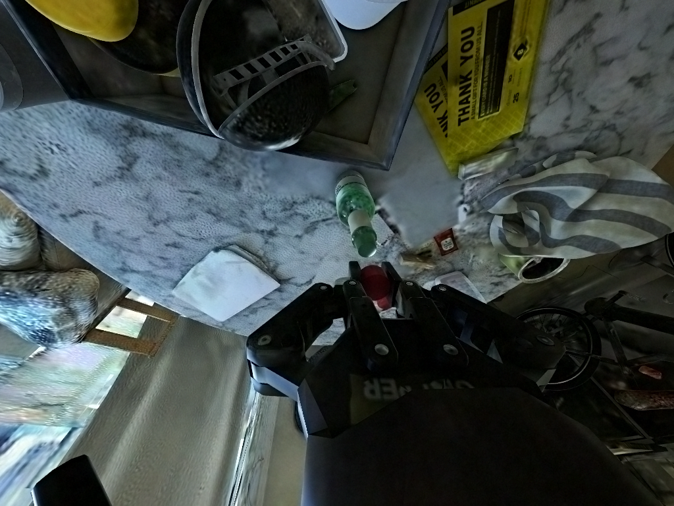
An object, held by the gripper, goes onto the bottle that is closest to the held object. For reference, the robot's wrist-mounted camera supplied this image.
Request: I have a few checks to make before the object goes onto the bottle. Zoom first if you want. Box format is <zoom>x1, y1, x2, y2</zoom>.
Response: <zoom>330, 220, 430, 320</zoom>
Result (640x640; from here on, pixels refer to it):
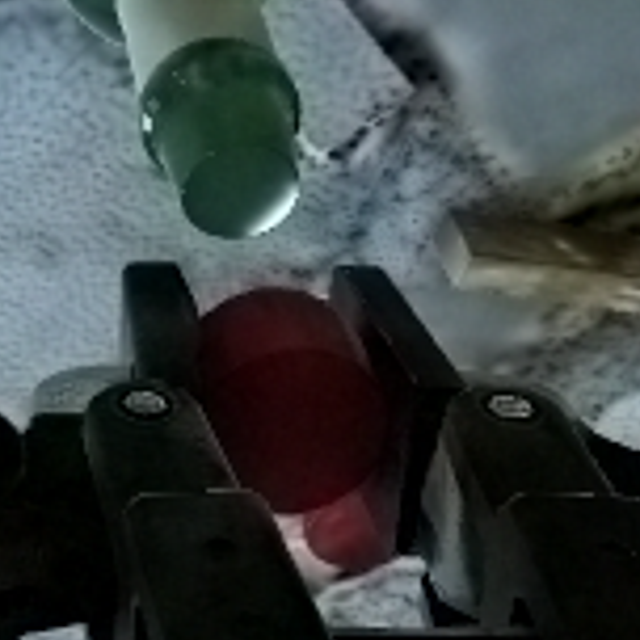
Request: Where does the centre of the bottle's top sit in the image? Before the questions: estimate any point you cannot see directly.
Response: (240, 193)
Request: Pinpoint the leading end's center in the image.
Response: (267, 367)
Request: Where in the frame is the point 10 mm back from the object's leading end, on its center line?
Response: (281, 412)
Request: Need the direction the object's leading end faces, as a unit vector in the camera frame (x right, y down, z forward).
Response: [0.00, -0.43, 0.90]
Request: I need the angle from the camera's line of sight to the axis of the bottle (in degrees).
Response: 39.2
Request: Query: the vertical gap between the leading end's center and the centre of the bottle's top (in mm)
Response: 34.4
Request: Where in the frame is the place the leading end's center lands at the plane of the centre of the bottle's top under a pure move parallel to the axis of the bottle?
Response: (225, 199)
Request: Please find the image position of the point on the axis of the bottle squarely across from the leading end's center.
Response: (286, 360)
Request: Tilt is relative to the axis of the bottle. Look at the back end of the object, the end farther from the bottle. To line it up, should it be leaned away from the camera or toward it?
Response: Away
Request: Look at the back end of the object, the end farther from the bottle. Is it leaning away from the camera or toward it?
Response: Toward it
